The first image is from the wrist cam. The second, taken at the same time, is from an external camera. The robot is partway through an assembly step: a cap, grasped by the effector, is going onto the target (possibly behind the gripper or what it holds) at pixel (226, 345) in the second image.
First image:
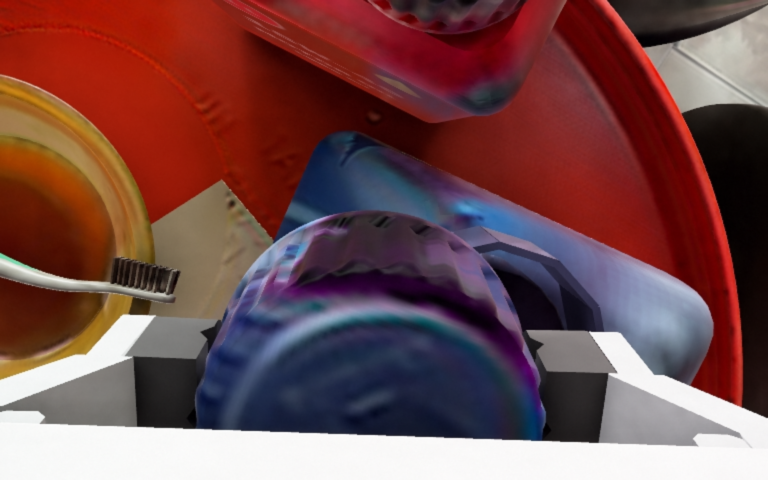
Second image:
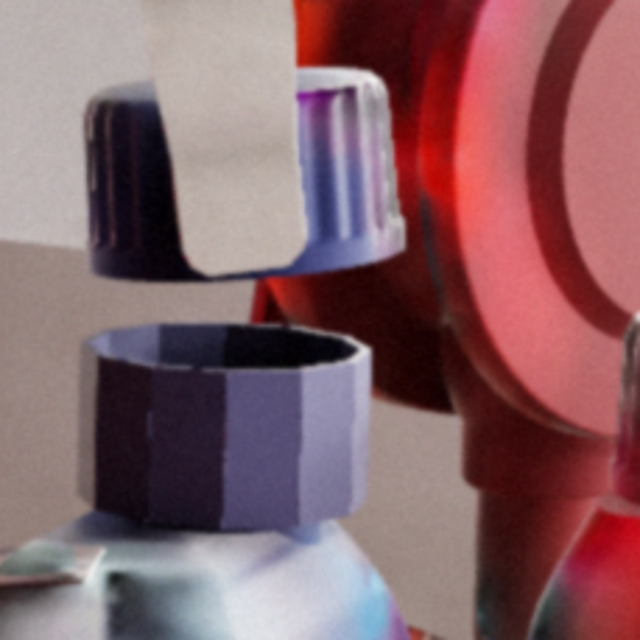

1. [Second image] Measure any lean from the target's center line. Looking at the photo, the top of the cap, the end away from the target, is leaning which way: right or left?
left

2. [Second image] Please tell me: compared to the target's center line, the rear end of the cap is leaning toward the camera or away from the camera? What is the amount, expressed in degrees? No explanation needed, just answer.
0°

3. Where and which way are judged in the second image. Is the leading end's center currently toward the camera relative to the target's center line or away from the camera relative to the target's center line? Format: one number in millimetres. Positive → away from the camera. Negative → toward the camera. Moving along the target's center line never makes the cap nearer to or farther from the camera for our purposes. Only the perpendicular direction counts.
21.6

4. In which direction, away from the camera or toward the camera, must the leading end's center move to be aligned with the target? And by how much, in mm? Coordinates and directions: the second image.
Toward, 21.6 mm

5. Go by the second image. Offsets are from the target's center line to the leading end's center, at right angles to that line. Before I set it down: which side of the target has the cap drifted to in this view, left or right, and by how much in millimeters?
Right, 2.7 millimeters

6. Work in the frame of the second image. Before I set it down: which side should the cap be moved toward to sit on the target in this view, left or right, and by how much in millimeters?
Left, 2.7 millimeters
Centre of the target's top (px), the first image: (491, 360)
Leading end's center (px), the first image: (371, 356)
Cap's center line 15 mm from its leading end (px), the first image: (370, 397)
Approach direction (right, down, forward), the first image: [-0.02, -0.14, 0.99]
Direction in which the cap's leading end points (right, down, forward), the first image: [-0.01, -0.24, 0.97]
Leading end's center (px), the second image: (246, 256)
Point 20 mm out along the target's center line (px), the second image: (229, 210)
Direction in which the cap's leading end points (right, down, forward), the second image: [0.06, 0.98, 0.16]
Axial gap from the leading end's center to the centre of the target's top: 10.2 mm
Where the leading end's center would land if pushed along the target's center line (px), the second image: (245, 321)
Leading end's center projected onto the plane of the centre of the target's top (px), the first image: (370, 339)

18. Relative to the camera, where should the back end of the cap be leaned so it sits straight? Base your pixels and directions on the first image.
Toward the camera

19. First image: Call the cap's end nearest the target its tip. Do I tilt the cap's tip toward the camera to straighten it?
No.
